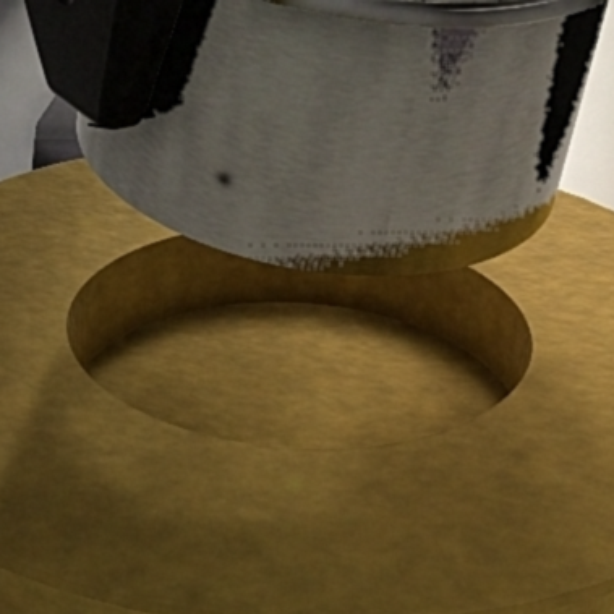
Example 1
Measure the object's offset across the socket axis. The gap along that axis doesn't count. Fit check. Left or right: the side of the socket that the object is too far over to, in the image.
Right
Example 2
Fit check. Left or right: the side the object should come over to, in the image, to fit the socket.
Left
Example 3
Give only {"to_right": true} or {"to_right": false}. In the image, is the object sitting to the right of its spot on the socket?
{"to_right": true}
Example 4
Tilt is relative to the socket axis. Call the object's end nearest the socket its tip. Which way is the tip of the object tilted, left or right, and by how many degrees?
Left, 6 degrees
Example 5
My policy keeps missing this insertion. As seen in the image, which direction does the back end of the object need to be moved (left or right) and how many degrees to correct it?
Left, 6 degrees
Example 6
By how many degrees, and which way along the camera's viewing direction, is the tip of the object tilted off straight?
5° away from the camera
